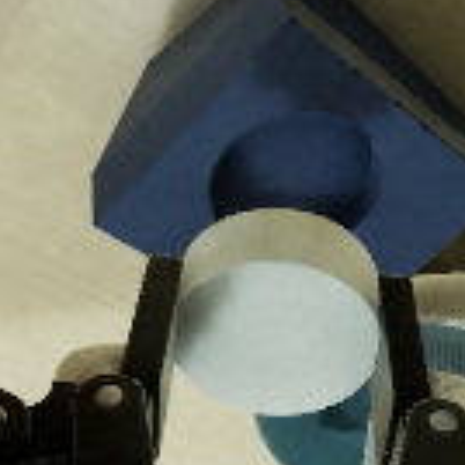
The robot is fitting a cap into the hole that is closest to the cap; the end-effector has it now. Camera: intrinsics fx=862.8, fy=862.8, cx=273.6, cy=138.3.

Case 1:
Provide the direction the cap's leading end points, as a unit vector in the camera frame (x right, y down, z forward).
[0.04, -0.54, 0.84]
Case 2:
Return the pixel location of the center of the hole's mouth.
x=297, y=187
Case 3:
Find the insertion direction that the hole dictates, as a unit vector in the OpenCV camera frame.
[-0.18, -0.54, 0.82]
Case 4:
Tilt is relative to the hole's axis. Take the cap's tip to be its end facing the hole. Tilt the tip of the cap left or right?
Left
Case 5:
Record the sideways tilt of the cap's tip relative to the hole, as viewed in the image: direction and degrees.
Right, 12°
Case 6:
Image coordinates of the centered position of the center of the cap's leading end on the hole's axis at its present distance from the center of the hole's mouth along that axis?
x=330, y=281
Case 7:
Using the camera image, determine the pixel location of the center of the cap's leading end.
x=277, y=288
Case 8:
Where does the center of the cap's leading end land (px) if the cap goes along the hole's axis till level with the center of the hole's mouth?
x=251, y=192
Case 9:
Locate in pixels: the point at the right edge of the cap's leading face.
x=377, y=271
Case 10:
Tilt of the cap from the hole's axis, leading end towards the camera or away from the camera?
away
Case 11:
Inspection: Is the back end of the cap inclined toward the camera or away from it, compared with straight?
The back end is inclined 4° toward the camera.
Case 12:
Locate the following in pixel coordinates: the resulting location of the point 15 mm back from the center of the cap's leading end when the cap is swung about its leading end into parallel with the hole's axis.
x=291, y=337
